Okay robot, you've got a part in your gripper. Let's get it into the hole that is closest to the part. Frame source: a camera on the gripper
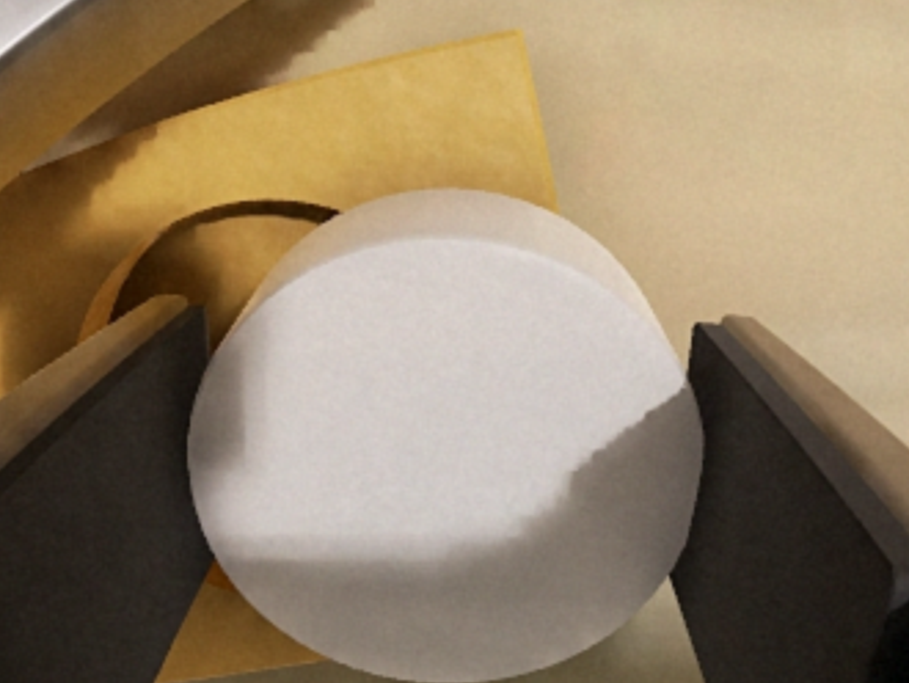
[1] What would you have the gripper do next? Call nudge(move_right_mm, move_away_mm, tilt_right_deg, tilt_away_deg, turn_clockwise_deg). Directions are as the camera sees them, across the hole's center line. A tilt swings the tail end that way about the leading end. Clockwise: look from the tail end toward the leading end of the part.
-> nudge(-19.8, 9.4, -2, -4, 0)
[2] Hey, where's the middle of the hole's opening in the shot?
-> (273, 418)
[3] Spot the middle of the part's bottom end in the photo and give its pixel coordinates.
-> (448, 408)
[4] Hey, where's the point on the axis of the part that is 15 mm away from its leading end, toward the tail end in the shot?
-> (445, 472)
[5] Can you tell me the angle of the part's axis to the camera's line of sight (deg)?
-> 26 degrees
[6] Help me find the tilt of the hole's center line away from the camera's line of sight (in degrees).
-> 25 degrees
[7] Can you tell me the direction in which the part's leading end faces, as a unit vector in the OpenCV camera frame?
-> [0.02, -0.57, 0.82]
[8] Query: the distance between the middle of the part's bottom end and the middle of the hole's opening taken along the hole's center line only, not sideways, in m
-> 0.0033 m
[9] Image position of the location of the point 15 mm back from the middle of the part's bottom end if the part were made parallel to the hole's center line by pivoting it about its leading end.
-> (445, 461)
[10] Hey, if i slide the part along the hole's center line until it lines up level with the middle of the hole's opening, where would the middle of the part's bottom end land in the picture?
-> (449, 398)
